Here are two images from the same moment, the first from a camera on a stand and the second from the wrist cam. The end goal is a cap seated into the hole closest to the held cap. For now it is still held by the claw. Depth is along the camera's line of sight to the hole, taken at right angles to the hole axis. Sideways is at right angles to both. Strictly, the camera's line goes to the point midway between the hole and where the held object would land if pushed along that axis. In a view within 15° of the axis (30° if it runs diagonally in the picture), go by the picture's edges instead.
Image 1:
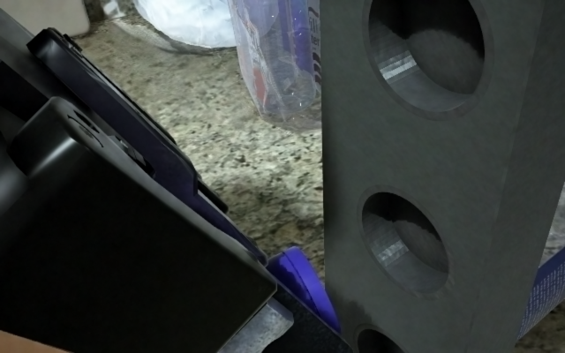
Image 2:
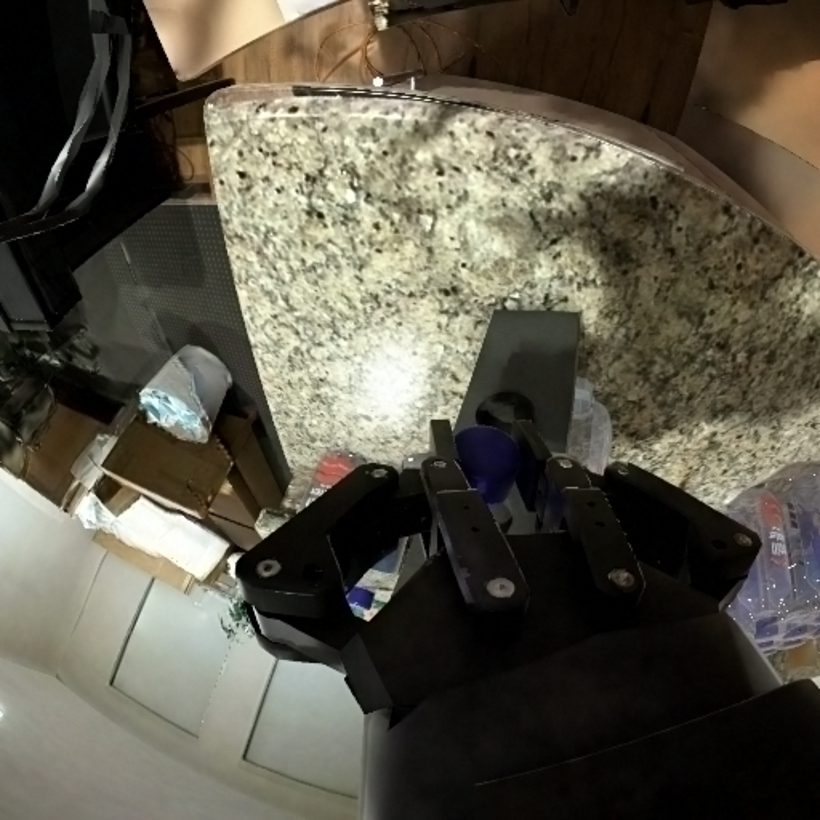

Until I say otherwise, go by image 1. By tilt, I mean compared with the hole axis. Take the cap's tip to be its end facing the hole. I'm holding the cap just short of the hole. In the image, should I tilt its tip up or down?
Up
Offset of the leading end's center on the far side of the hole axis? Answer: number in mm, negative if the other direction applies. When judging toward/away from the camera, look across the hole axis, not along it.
3.9
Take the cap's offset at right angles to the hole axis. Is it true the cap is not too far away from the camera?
No
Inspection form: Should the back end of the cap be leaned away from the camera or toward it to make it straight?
The back end should be leaned 17° toward the camera.
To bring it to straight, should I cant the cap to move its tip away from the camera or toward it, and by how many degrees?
Tip away from the camera, 17°
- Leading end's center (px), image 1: (317, 291)
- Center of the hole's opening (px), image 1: (402, 243)
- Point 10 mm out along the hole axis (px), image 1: (379, 259)
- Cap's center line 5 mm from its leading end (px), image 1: (301, 299)
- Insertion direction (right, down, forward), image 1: [0.78, -0.42, 0.47]
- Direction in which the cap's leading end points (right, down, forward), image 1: [0.89, -0.42, 0.17]
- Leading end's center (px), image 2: (477, 480)
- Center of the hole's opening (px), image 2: (476, 516)
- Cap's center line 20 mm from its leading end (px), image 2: (486, 449)
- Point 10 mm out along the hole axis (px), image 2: (474, 506)
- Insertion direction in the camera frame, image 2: [0.27, 0.66, 0.70]
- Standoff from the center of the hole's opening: 31.1 mm
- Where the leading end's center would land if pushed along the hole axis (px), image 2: (486, 514)
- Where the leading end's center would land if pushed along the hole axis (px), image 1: (391, 241)
